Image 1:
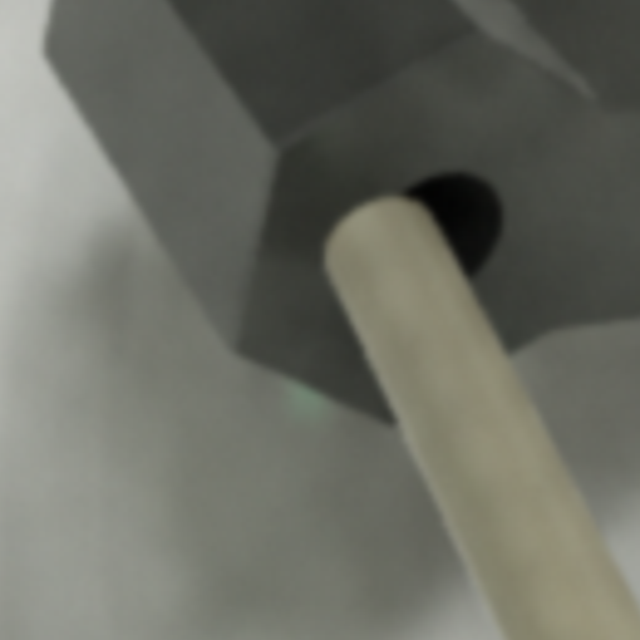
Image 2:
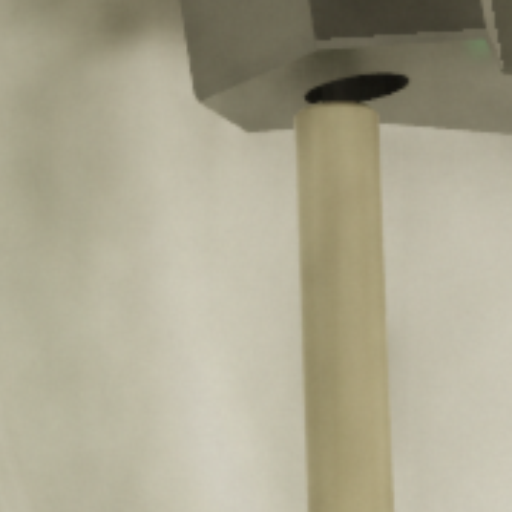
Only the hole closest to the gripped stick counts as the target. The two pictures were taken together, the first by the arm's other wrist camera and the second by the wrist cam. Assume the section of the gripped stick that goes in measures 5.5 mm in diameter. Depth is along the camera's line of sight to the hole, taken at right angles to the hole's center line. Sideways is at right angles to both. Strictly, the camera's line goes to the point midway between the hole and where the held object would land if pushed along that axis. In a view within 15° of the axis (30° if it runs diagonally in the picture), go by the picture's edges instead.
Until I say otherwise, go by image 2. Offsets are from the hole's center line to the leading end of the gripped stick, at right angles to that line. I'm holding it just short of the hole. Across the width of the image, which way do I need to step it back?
To the right.
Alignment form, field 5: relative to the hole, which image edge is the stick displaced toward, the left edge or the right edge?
Left edge
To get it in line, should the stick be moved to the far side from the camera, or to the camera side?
To the far side from the camera, 5.0 mm.
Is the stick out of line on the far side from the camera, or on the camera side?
On the camera side, 5.0 mm.
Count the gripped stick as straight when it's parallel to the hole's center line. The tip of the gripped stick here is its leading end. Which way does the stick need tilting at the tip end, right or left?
Left
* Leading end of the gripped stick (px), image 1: [376, 237]
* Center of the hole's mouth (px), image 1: [435, 237]
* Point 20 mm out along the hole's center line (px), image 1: [638, 499]
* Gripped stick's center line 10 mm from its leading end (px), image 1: [449, 383]
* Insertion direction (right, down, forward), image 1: [-0.44, -0.38, 0.82]
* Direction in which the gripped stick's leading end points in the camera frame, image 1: [-0.34, -0.46, 0.82]
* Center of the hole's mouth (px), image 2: [356, 89]
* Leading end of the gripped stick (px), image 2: [336, 109]
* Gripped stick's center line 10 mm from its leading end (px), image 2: [341, 261]
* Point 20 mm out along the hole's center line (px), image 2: [404, 376]
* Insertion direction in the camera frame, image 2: [-0.16, -0.98, 0.11]
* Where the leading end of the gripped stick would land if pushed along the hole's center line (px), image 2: [330, 74]
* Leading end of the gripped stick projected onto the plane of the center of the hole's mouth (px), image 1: [356, 209]
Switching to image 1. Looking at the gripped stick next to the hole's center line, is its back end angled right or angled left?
Left
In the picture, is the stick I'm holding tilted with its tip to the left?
No
